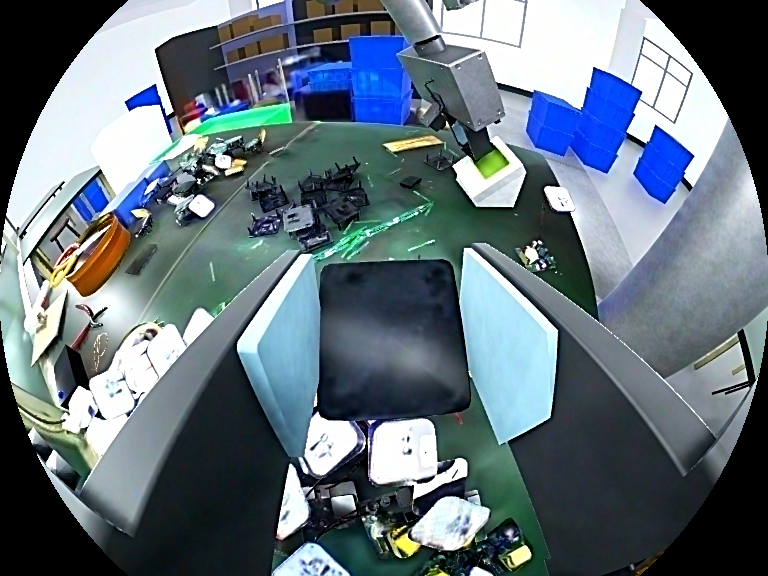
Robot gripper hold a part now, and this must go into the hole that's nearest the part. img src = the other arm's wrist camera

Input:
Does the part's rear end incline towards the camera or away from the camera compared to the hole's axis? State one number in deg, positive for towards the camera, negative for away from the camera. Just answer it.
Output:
-2.0
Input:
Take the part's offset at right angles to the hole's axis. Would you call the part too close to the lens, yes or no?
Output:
No
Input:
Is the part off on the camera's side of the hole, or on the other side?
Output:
the other side
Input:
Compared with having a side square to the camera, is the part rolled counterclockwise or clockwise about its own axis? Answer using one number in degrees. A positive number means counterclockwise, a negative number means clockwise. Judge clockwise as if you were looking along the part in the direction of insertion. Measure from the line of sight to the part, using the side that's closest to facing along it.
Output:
7.6
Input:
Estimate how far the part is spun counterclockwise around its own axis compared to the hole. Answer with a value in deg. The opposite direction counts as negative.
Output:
9.4
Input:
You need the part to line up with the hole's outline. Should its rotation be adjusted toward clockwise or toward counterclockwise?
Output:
It should be adjusted toward clockwise.
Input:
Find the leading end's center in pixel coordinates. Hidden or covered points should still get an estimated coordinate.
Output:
(477, 147)
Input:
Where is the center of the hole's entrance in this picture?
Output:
(489, 161)
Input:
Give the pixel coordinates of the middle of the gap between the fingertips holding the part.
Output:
(474, 147)
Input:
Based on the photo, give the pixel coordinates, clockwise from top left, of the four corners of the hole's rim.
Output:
(470, 159), (493, 144), (510, 163), (485, 179)
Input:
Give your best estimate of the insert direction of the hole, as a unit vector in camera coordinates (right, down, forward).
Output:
[0.65, 0.21, 0.73]
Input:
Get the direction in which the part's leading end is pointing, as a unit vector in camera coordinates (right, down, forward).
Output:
[0.73, 0.20, 0.66]
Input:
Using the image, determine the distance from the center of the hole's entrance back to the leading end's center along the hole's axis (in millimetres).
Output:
10.7
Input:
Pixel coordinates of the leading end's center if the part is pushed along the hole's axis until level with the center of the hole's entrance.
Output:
(480, 151)
